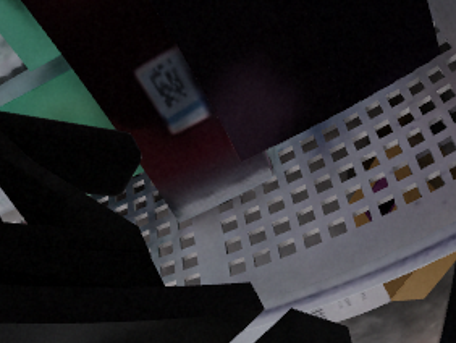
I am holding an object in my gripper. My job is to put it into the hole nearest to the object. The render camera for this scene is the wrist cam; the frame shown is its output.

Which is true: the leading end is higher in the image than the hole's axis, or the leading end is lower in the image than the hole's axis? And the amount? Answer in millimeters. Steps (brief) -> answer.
Leading end at (129, 166), hole at (382, 198)
Gap along the axis ≈ 154.1 mm
Pushed straight in, it lands at (397, 200)
Its miss has a component of 0.1 px down in the image
Scale that way ≈ 1.97 px/mm
Offset = 0.1 / 1.97 = 0.1 mm
Answer: Lower, 0.1 mm
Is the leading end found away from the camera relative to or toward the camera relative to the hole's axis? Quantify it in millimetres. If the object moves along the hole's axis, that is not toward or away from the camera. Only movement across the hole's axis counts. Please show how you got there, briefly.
Leading end at (129, 166), hole at (382, 198)
Gap along the axis ≈ 154.1 mm
Pushed straight in, it lands at (397, 200)
Its miss has a component of 15.3 px toward the camera
Scale that way ≈ 1.29 px/mm
Offset = 15.3 / 1.29 = 11.9 mm
Answer: Toward, 11.9 mm
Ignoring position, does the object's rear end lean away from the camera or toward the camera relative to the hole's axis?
Toward
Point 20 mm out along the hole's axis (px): (358, 195)
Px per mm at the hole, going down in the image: 1.9
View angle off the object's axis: 57°
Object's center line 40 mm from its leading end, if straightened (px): (28, 150)
